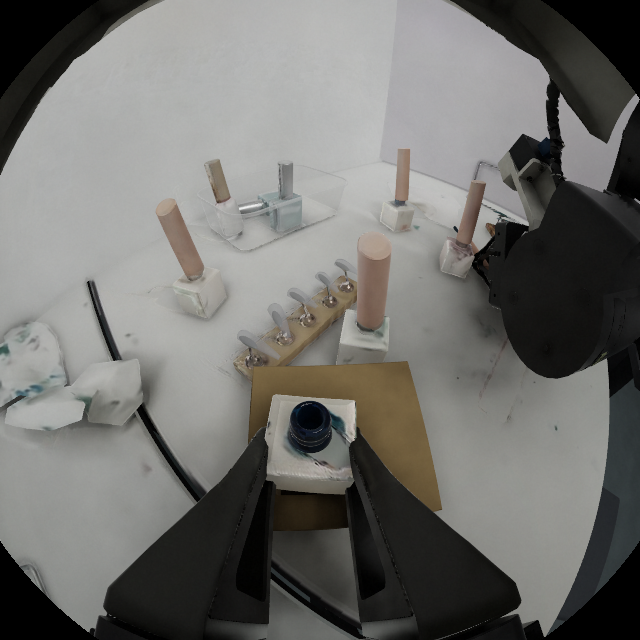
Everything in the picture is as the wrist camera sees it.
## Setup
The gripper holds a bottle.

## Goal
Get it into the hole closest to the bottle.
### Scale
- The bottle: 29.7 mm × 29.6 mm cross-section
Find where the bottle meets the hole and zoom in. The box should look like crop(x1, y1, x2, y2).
crop(210, 370, 370, 530)
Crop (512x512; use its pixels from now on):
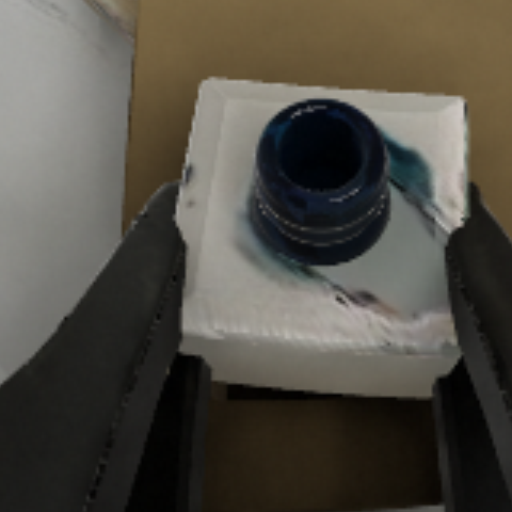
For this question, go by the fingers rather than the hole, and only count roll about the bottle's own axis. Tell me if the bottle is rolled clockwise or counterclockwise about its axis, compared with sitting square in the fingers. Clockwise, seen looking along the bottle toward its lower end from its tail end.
clockwise
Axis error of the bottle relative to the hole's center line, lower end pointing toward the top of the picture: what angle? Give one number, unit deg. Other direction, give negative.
-5
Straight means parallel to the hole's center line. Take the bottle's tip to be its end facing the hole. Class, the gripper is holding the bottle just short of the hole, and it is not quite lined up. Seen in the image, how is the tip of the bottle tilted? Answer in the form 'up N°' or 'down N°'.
down 5°
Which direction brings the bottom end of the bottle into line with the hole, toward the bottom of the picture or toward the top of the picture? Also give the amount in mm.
up, 0.3 mm
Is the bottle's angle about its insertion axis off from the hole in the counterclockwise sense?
No.
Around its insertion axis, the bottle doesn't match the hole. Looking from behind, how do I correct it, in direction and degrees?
Counter-clockwise by 8°
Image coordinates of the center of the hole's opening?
(327, 284)
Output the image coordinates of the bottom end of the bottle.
(324, 284)
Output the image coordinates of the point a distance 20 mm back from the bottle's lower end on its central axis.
(322, 232)
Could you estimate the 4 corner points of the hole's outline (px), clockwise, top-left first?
(208, 178), (434, 170), (458, 389), (208, 400)
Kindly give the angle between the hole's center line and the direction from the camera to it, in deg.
12 deg
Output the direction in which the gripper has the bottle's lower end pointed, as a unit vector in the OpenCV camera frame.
[-0.02, 0.73, 0.69]
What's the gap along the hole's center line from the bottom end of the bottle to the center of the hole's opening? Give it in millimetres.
Can't tell exactly when looking along the axis: about 0 to 9 mm. A look from the side would settle it.
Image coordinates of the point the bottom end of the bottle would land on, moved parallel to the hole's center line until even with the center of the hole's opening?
(324, 286)
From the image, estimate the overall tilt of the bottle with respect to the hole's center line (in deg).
5 deg
